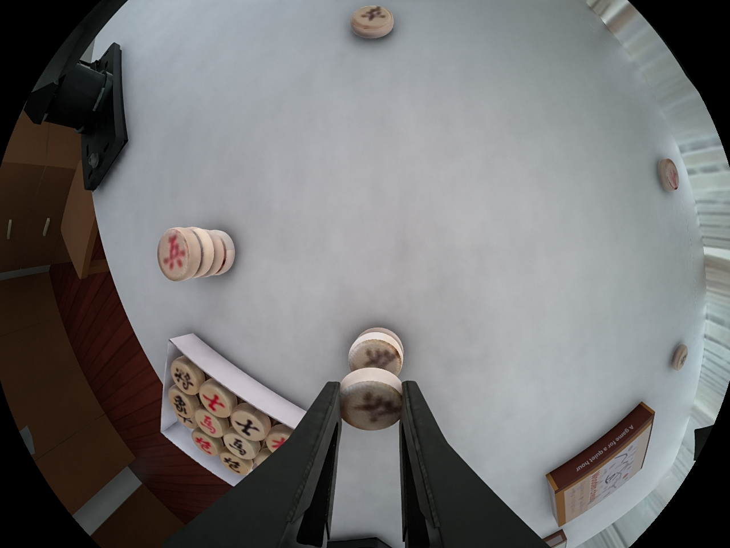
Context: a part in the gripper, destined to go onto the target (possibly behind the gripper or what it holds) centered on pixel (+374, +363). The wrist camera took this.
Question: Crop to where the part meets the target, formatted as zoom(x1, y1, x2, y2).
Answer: zoom(330, 320, 450, 440)
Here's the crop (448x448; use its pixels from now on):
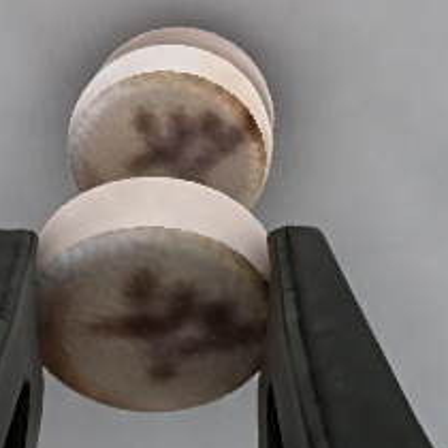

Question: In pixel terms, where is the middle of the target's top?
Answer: (166, 162)

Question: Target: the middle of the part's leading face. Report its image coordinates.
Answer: (154, 271)

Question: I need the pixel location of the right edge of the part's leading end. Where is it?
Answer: (274, 281)

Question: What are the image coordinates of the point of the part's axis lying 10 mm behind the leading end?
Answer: (151, 330)

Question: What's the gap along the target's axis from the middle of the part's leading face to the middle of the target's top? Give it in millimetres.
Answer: 22.7 mm

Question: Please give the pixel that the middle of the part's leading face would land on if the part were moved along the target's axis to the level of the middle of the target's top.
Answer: (168, 174)

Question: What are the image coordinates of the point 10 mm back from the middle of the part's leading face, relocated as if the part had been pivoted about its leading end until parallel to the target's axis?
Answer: (145, 325)

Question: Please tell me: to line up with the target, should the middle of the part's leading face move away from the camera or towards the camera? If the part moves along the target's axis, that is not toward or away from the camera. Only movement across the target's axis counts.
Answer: Towards

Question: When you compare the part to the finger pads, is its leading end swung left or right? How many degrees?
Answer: Right, 0.1 degrees

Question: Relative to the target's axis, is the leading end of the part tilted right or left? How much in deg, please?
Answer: Left, 3.6 degrees

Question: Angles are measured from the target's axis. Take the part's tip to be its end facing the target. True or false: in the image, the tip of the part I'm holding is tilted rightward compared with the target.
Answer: False

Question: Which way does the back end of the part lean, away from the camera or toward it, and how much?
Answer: Away from the camera, 3.4 degrees.

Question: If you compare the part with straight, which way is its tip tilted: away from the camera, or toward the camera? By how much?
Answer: Toward the camera, 3.4 degrees
